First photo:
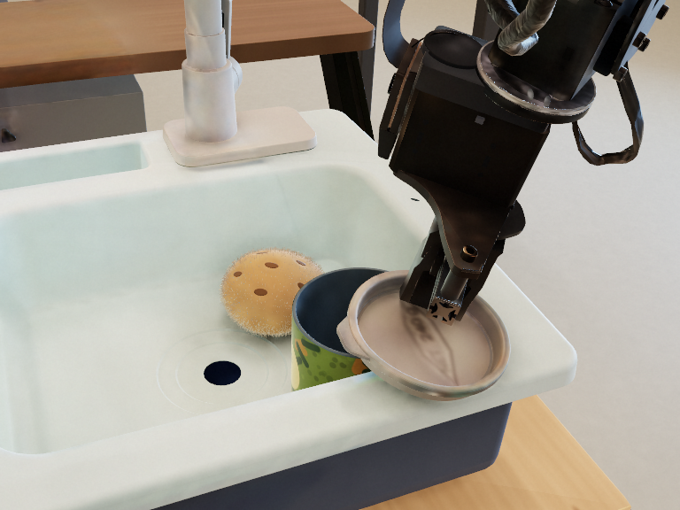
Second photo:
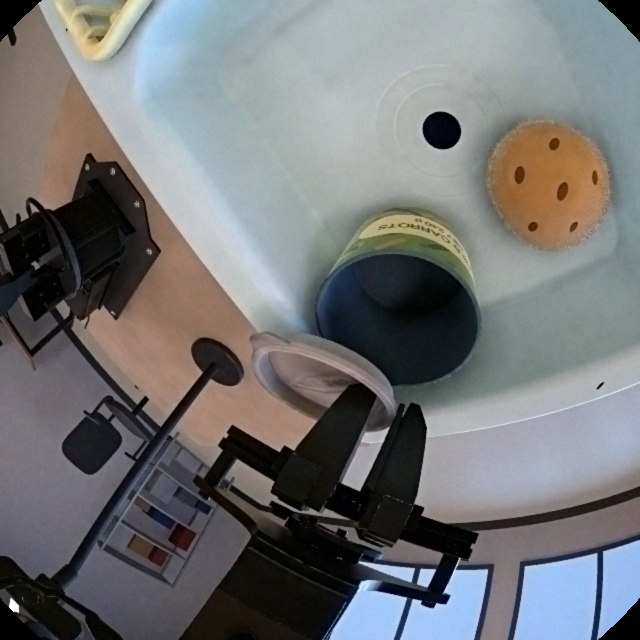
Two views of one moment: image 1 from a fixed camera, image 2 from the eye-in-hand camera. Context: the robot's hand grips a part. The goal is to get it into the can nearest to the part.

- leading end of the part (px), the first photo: [423, 342]
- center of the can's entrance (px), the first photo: [365, 309]
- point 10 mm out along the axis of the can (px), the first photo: [367, 290]
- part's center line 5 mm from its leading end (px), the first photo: [427, 333]
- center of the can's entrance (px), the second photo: [395, 329]
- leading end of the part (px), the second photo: [327, 378]
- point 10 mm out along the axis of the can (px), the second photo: [392, 347]
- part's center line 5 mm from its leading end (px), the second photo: [323, 388]
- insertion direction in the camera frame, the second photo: [0.33, -0.58, 0.74]
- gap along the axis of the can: 7 mm
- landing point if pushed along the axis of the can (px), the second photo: [332, 366]
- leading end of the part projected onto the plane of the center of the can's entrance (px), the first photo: [421, 356]
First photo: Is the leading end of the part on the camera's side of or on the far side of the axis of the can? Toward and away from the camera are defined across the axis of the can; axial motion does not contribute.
camera's side
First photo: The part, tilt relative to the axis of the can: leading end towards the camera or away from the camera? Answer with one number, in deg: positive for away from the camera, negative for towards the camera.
5
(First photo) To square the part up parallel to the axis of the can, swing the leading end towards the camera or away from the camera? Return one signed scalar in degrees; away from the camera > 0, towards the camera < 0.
-5
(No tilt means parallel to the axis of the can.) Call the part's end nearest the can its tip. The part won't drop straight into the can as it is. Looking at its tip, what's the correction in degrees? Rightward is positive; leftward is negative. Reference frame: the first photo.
+12°
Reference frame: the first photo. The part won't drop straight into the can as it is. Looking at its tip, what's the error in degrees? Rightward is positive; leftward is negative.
-12°
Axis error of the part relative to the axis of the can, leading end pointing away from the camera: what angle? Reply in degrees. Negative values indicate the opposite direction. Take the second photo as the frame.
-12
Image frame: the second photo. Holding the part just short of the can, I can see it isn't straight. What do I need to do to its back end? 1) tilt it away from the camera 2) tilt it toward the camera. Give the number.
2
